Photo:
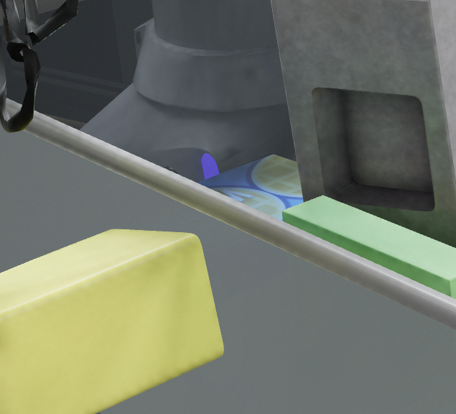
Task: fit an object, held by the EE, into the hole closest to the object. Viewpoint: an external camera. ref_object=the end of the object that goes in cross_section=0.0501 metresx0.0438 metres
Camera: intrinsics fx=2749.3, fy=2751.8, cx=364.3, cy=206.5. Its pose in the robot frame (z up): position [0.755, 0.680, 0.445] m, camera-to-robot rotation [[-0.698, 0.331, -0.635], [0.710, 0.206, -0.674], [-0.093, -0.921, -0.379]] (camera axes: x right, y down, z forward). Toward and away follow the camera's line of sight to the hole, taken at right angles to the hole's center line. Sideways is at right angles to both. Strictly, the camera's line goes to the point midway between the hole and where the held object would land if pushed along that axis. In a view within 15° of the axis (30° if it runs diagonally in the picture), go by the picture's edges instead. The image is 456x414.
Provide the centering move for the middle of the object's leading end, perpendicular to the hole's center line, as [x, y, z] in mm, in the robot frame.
[-0.1, 0.7, 7.9]
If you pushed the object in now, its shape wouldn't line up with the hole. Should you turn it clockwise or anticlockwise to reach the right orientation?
Turn it clockwise.
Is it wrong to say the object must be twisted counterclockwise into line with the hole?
Yes
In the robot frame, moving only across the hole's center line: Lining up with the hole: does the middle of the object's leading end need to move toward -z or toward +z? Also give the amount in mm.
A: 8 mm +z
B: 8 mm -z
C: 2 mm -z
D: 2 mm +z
A
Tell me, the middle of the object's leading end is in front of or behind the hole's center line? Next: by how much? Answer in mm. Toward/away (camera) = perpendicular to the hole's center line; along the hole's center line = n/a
behind, 5 mm
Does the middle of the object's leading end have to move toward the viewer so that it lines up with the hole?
yes
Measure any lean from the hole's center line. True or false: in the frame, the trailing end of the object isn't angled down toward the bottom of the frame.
True
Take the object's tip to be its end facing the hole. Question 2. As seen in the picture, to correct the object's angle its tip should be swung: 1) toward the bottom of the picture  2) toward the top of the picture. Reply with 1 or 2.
2
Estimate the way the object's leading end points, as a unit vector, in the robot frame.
[-1.00, 0.03, -0.02]
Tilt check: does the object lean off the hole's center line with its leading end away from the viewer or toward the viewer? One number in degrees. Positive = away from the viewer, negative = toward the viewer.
-8
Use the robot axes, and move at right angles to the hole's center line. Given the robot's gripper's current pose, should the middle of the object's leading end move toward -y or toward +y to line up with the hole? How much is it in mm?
+y, 1 mm
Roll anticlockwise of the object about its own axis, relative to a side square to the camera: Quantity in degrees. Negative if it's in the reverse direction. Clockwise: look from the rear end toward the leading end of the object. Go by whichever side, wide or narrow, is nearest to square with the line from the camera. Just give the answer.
-17
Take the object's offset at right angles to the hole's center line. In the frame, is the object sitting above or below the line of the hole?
Below
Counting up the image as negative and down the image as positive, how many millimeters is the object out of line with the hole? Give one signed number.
+6 mm
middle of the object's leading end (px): [168, 290]
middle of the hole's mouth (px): [372, 149]
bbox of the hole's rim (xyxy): [307, 86, 437, 213]
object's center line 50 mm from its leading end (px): [50, 340]
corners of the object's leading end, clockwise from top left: [110, 226], [200, 232], [229, 357], [138, 346]
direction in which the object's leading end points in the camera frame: [0.72, -0.30, 0.62]
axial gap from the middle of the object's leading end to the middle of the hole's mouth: 117 mm
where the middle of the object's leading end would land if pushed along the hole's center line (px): [372, 169]
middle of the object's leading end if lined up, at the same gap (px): [167, 269]
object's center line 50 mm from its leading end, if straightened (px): [69, 350]
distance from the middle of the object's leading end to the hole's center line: 8 mm
